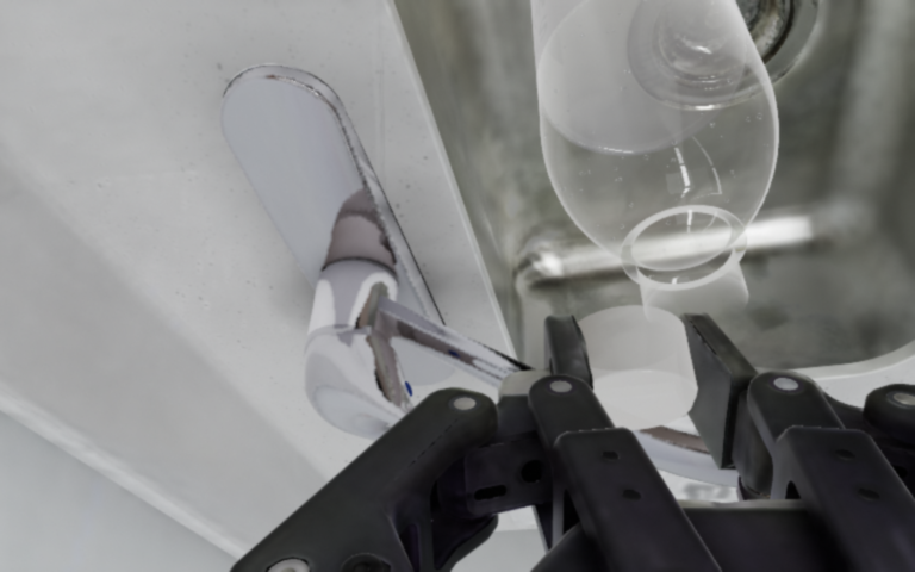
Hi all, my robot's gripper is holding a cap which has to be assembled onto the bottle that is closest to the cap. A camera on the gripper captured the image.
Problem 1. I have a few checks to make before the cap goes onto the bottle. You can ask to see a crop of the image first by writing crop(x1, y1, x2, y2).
crop(440, 110, 850, 520)
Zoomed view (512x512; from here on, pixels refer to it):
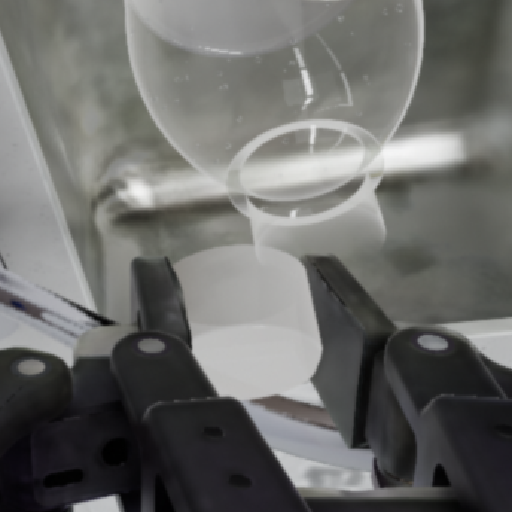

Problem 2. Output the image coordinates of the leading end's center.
(231, 287)

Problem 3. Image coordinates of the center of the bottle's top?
(304, 180)

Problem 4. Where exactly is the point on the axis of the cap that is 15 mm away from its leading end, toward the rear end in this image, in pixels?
(241, 354)

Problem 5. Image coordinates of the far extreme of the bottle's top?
(310, 225)

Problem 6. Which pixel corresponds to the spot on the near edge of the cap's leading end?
(219, 246)

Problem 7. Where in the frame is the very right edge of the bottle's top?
(385, 164)

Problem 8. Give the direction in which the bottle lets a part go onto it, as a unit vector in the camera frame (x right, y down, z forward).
[0.03, -0.78, 0.63]

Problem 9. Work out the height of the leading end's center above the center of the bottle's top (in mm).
27 mm

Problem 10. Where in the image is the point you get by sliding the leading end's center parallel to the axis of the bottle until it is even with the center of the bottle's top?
(215, 186)

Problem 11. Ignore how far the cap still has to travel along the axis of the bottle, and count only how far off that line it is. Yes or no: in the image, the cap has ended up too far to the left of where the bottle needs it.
Yes

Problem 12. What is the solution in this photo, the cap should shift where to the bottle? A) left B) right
B

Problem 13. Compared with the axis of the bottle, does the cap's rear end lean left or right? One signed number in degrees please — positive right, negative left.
0
